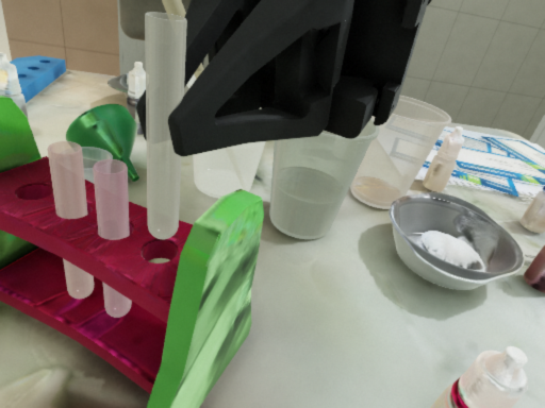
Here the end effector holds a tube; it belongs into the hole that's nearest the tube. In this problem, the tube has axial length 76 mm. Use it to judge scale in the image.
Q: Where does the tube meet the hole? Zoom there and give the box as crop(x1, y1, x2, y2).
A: crop(70, 110, 250, 290)
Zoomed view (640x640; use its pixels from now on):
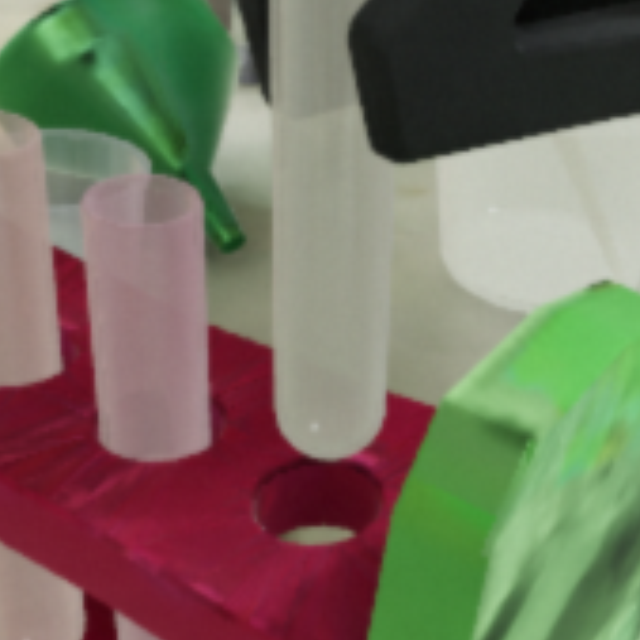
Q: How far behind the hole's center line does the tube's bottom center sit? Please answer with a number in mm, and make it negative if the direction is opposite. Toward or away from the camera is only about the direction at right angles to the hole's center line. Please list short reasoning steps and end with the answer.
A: Bottom at (330, 447), hole at (318, 499)
Gap along the axis ≈ 2.4 mm
Pushed straight in, it lands at (329, 465)
Its miss has a component of 34.1 px away from the viewer
Scale that way ≈ 6.11 px/mm
Offset = 34.1 / 6.11 = 5.6 mm
Answer: 5.6
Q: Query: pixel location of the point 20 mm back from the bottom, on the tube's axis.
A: (332, 288)
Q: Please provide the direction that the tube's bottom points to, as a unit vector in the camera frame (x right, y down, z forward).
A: [-0.17, 0.83, 0.54]
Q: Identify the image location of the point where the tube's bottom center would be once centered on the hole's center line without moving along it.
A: (318, 481)
